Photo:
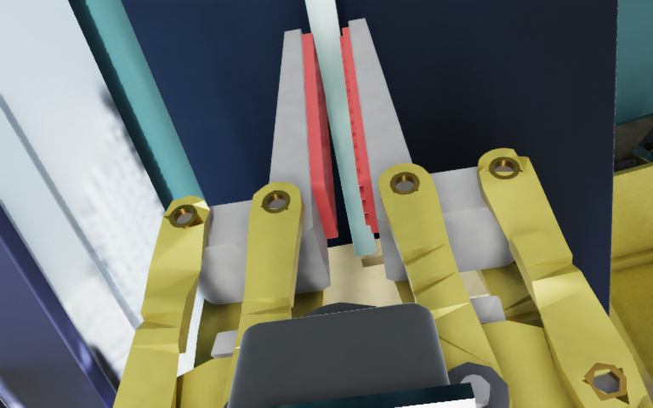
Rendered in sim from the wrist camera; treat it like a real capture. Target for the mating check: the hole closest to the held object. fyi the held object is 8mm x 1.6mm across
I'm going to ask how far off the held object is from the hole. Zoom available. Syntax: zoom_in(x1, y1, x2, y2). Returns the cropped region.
zoom_in(330, 200, 430, 300)
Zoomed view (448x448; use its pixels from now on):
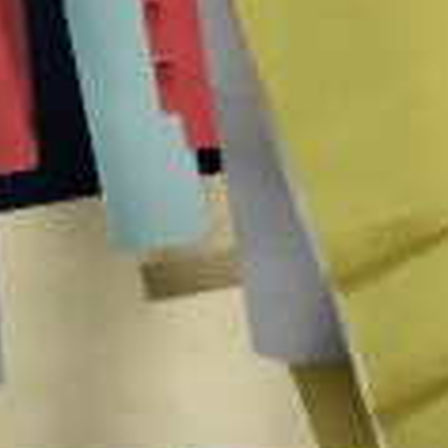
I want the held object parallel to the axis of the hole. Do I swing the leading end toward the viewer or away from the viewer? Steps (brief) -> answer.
Leading end at x=161, y=241
20 mm back along its center line: x=129, y=63
If it were straight, that would be at x=116, y=104
The difference has a component of 39.8 px away from the viewer
At about 10.15 px/mm, that's 39.8 / 10.15 = 3.9 mm
Its rear end leans asin(3.9 / 20) = 11° that way, so its leading end points toward the viewer
So: away
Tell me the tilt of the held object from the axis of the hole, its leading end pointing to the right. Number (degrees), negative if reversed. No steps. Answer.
-6
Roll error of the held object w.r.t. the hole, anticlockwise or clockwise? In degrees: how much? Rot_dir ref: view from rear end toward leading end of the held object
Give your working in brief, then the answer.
Across its leading end, its midline runs from x=114, y=248 to x=209, y=234
Matched to the hole, that would run from x=114, y=247 to x=209, y=235
So it's rolled about 0°
So: 0°
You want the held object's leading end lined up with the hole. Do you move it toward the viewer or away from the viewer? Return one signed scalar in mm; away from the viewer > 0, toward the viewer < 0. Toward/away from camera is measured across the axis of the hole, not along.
3.0
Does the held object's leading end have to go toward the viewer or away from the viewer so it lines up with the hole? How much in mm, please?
away, 3.0 mm
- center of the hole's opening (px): x=196, y=274
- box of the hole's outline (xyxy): [136, 245, 258, 304]
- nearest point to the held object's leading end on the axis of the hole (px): x=175, y=206
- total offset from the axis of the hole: 3.6 mm
